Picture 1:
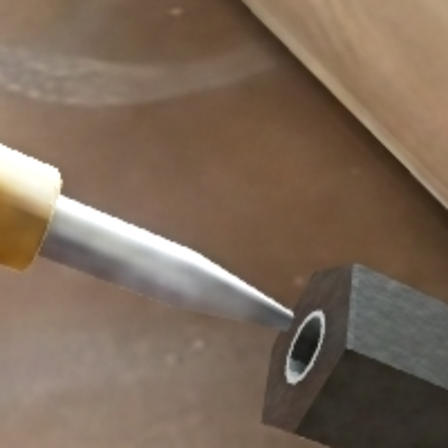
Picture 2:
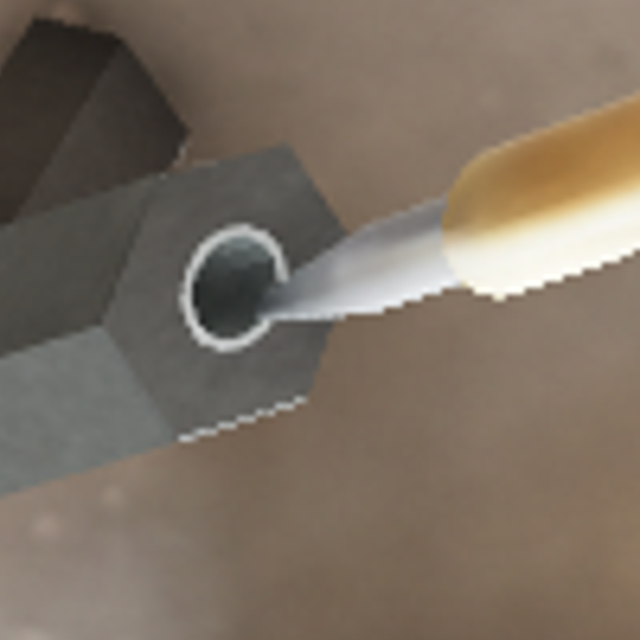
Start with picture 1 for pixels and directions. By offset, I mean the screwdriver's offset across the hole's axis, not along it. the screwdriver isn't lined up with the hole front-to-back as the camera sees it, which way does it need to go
forward, toward the camera

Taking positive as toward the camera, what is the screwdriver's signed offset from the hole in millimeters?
-0.9 mm

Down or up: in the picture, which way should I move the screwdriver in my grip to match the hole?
down

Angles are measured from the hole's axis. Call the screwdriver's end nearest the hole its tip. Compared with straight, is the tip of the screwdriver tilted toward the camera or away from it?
The tip is tilted 5° away from the camera.

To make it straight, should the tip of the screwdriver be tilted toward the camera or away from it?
The tip should be tilted 5° toward the camera.

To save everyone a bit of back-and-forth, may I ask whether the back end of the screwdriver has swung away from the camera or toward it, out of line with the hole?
Toward
